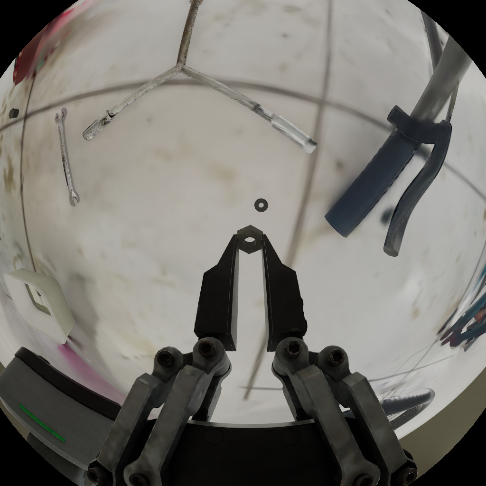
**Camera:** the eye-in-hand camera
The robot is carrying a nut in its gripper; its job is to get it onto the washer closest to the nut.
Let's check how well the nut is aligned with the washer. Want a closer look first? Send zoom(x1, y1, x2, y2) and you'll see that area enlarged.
zoom(190, 170, 290, 270)
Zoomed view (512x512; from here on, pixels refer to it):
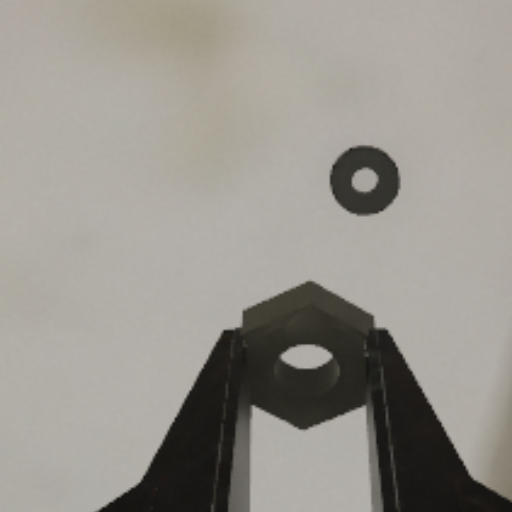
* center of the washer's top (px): [365, 181]
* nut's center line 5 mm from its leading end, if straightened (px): [306, 355]

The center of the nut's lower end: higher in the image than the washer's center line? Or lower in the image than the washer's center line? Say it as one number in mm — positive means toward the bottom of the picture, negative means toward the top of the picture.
3

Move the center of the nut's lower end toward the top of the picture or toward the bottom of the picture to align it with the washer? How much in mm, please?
up, 3 mm

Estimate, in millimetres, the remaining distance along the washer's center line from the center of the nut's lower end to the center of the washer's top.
Unclear from nearly end-on: probably 68 to 88 mm. A look from the side would settle it.
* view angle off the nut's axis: 33°
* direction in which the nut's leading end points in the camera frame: [0.02, -0.57, 0.82]
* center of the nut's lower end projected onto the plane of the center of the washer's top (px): [303, 199]

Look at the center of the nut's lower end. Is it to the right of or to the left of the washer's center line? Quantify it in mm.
left, 11 mm

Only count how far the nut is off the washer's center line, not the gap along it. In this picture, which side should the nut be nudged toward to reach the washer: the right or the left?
It should be nudged toward the right.
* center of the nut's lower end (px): [306, 340]
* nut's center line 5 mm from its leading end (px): [306, 366]

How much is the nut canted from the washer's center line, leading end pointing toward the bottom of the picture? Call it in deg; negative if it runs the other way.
-14

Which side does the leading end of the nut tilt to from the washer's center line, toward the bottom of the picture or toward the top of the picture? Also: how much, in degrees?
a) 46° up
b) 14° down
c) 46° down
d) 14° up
d
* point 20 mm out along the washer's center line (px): [372, 202]
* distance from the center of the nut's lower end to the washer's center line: 12 mm
